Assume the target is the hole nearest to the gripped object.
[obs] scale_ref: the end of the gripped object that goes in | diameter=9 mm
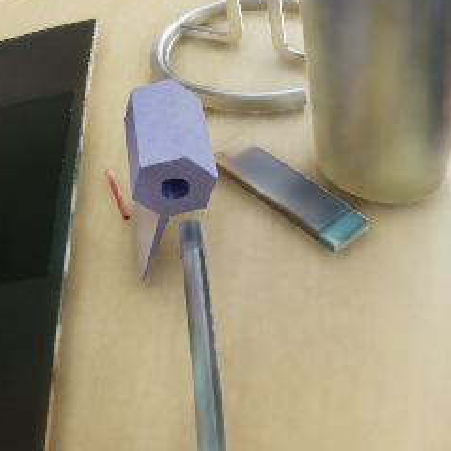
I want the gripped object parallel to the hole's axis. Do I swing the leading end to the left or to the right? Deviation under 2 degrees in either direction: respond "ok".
ok

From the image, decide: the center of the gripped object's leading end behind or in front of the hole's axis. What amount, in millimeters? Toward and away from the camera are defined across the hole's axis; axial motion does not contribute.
2.9 mm in front

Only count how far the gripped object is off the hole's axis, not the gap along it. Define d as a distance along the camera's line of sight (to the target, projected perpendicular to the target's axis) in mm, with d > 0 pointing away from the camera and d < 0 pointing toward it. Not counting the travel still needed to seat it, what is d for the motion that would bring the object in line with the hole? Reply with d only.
2.9
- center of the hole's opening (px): (174, 188)
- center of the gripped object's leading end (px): (190, 224)
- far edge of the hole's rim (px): (176, 199)
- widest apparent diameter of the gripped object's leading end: 25 px
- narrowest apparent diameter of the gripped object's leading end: 16 px
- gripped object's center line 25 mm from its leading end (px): (196, 277)
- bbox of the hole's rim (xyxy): [159, 177, 190, 199]
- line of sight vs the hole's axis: 44 degrees
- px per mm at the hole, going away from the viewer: 1.8
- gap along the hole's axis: 23.5 mm
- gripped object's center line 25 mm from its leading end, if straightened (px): (197, 277)
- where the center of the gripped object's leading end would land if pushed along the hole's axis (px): (183, 182)
